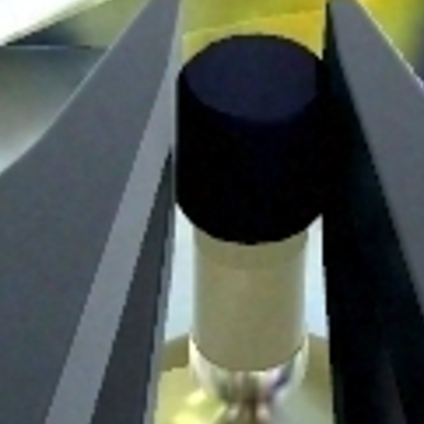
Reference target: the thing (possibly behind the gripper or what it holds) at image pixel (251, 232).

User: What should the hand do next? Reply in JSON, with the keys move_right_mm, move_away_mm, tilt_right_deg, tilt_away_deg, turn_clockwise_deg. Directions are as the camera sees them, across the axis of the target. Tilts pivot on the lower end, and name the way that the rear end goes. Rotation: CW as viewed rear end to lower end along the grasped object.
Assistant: {"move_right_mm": -0.1, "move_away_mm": 0.7, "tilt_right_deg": 0, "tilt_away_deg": 6, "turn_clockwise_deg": 0}
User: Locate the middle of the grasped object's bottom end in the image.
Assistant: [252, 192]
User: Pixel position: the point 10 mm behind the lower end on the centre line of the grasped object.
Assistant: [255, 108]
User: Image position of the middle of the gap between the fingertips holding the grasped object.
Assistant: [253, 40]
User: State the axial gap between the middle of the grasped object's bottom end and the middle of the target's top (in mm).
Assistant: 5 mm
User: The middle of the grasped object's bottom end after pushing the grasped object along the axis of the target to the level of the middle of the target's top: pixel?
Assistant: [251, 236]
